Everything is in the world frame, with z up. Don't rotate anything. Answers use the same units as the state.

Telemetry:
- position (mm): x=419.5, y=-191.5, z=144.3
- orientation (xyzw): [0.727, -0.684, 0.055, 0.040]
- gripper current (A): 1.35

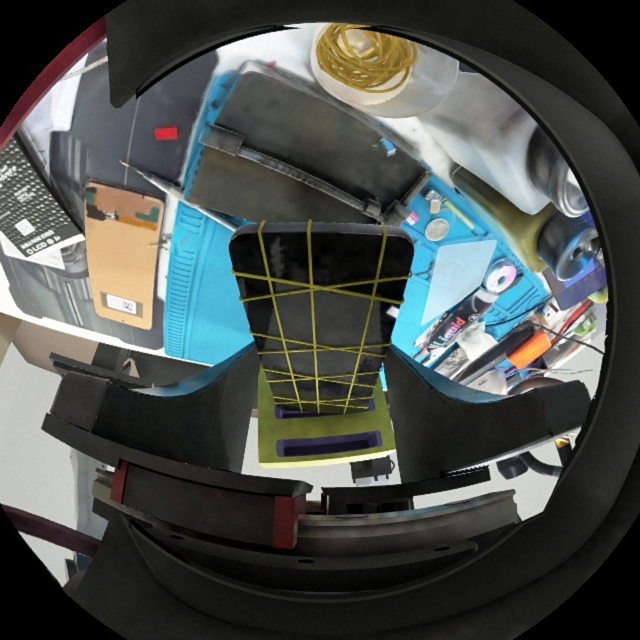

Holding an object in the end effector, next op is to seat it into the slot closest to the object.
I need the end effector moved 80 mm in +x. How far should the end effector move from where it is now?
x=80.0, y=0.0, z=0.0
